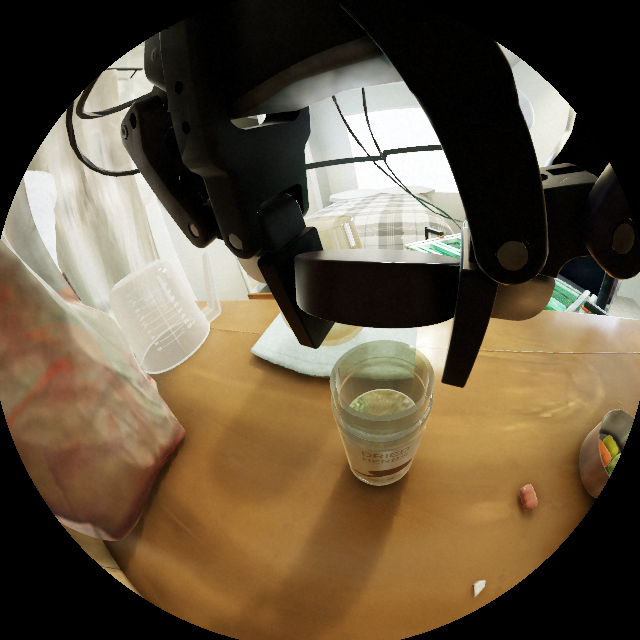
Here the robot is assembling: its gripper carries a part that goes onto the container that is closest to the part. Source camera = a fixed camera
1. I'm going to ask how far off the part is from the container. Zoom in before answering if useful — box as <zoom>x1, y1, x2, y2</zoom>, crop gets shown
<zoom>250, 250, 560, 560</zoom>
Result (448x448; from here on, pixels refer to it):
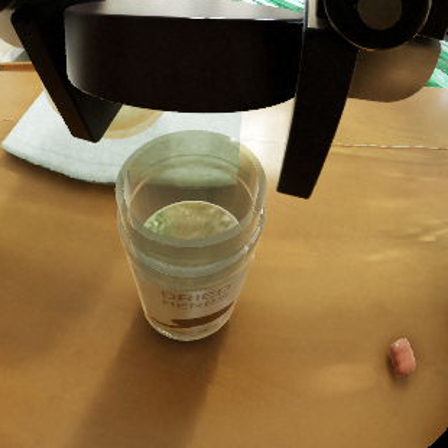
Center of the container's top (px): (190, 180)
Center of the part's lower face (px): (185, 68)
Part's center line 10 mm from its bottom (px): (186, 15)
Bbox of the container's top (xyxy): [115, 129, 267, 247]
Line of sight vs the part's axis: 75°
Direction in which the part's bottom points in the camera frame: [0.04, 0.93, 0.35]
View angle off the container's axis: 40°
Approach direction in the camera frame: [0.20, 0.81, 0.56]
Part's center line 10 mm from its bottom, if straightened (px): (181, 19)
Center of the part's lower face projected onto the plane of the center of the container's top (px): (190, 180)
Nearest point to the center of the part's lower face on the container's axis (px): (185, 68)

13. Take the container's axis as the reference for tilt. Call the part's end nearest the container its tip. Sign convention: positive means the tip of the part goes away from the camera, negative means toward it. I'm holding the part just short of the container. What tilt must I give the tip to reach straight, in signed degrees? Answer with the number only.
15

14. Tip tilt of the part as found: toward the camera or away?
As found, the tip is tilted 15° toward the camera.

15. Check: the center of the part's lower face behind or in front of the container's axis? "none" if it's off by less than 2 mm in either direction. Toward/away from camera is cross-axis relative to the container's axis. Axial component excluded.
none

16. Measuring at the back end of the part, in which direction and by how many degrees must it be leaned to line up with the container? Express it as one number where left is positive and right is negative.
+6°
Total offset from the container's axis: 0.1 mm
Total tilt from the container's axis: 16°
